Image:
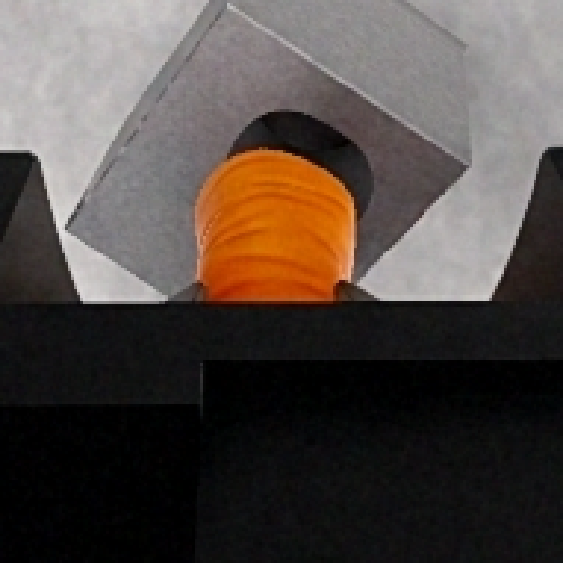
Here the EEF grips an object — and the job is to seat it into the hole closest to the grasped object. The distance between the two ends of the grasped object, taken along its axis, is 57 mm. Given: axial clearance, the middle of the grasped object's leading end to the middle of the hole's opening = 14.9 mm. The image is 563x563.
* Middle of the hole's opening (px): (294, 178)
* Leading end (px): (271, 207)
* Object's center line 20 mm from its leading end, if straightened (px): (252, 281)
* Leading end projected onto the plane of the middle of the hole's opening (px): (282, 162)
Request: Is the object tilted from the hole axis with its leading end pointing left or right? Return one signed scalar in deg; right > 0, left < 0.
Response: -10.1
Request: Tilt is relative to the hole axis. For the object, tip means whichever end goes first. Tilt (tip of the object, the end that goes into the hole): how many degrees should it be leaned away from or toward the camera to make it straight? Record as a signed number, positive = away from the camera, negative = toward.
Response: 4.1°
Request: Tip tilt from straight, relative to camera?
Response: 4.1° toward the camera.
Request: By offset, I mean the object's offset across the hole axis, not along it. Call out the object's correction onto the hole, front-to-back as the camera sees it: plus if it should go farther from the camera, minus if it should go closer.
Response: +3 mm
